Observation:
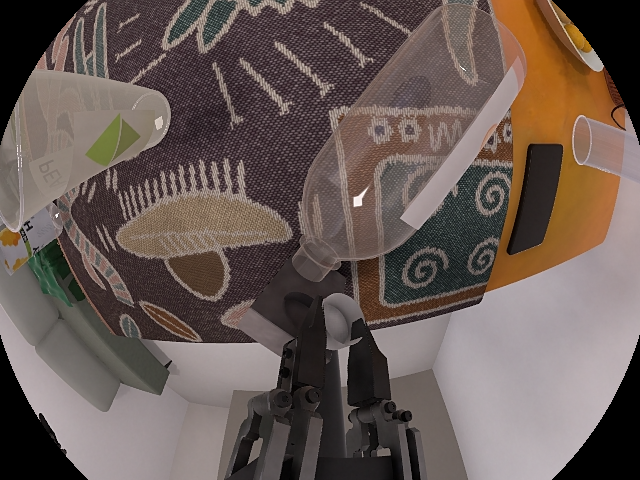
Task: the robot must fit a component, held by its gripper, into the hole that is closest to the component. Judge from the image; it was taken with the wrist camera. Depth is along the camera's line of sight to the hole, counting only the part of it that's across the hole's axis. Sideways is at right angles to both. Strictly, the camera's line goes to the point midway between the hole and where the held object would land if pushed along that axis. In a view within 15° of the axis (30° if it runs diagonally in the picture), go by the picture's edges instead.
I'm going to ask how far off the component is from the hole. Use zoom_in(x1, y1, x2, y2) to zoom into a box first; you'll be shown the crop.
zoom_in(210, 200, 380, 370)
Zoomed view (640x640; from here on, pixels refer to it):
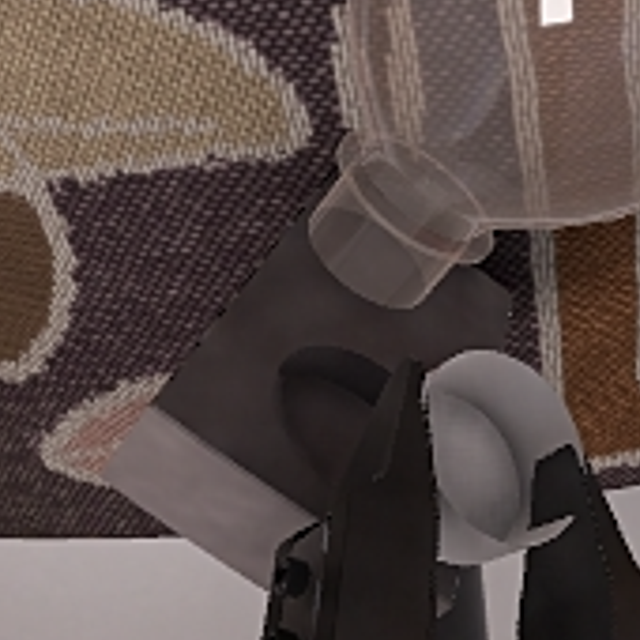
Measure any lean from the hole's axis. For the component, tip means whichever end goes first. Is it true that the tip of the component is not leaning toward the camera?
Yes
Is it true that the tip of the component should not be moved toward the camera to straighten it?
No
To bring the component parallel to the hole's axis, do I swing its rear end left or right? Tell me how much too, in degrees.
10° left
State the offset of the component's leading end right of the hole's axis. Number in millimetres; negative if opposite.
16.5
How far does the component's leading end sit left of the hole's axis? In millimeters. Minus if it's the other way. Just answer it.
-16.5
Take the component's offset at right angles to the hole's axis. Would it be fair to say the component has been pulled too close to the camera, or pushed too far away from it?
pulled
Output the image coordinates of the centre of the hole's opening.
(363, 423)
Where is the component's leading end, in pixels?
(449, 474)
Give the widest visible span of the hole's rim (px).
201
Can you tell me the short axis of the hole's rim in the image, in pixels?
124
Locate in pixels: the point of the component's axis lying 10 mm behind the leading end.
(486, 455)
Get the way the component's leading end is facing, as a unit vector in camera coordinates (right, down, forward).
[-0.56, 0.55, 0.63]
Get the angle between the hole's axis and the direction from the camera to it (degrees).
52
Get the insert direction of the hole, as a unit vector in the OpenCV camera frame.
[-0.57, 0.73, 0.37]
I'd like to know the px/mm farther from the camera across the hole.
3.5
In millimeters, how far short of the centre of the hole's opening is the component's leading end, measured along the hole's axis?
7.0 mm
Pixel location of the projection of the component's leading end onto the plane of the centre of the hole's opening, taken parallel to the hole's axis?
(425, 495)
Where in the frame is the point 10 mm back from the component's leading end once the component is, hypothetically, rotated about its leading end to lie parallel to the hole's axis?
(486, 440)
